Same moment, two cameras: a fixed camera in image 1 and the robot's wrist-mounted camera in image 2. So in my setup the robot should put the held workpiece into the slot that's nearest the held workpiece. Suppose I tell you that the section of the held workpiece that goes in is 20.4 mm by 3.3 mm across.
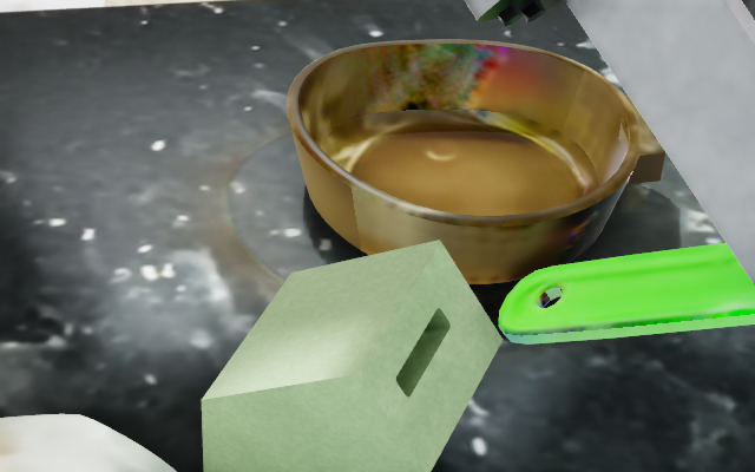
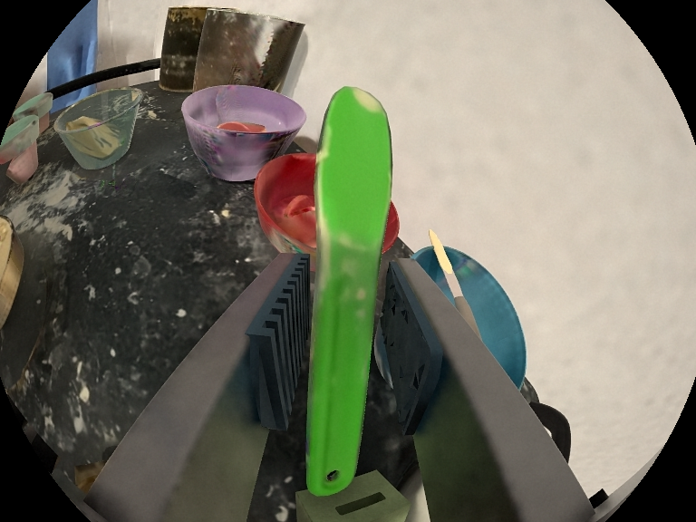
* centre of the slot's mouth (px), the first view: [423, 351]
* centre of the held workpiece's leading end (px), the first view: [504, 308]
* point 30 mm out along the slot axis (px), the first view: [547, 330]
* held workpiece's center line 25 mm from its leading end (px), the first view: [612, 297]
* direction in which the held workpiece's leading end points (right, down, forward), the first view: [-0.78, 0.12, 0.62]
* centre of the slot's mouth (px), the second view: [361, 503]
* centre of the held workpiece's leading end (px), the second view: [331, 492]
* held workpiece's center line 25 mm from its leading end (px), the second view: [334, 446]
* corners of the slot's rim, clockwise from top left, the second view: [334, 507], [380, 491], [386, 498], [340, 515]
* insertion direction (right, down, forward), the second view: [-0.08, 1.00, -0.03]
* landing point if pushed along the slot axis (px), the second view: [329, 508]
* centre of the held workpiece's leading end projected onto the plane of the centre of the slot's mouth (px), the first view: [455, 318]

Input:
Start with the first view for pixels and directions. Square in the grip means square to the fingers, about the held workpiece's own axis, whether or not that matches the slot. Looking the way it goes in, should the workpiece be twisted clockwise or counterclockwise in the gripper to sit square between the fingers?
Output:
It should be twisted clockwise in the gripper.

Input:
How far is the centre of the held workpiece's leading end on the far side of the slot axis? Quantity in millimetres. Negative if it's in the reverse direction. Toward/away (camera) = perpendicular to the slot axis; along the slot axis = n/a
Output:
12.4

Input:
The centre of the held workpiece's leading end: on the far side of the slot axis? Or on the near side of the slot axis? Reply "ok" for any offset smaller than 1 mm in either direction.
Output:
far side

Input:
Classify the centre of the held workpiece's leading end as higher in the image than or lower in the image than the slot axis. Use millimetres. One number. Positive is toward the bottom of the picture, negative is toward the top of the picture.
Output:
-5.6

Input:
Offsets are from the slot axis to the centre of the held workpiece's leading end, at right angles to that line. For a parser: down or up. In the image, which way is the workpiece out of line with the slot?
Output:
up

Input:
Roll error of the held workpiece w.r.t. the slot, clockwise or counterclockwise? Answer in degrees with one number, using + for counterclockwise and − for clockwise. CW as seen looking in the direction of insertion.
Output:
5

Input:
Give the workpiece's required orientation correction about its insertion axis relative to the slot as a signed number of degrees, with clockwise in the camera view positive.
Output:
5°
